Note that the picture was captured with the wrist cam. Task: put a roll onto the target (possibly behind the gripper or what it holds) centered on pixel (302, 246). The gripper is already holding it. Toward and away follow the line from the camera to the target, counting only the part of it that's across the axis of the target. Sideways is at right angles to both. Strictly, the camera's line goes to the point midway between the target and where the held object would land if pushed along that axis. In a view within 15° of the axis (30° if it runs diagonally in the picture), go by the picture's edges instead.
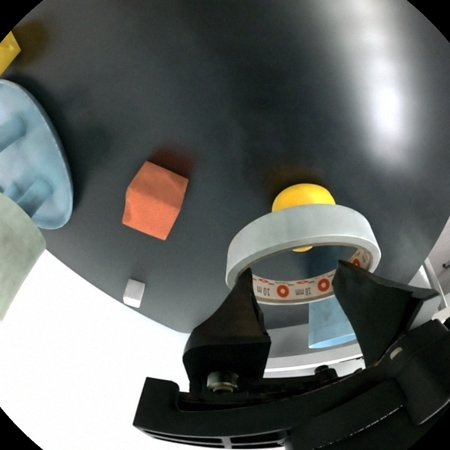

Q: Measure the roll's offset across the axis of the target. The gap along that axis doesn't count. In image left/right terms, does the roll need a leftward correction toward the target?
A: No

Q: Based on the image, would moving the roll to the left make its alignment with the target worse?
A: Yes

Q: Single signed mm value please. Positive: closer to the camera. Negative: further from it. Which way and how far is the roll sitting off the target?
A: 2.5

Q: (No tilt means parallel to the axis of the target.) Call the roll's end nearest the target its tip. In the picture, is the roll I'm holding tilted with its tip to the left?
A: No

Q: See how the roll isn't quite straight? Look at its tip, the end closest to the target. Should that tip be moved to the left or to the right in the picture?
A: Left

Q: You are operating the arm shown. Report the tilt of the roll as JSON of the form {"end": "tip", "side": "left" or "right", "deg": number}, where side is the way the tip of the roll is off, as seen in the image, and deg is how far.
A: {"end": "tip", "side": "right", "deg": 3}

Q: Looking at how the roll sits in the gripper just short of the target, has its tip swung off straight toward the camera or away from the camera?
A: Its tip has swung 3° toward the camera.
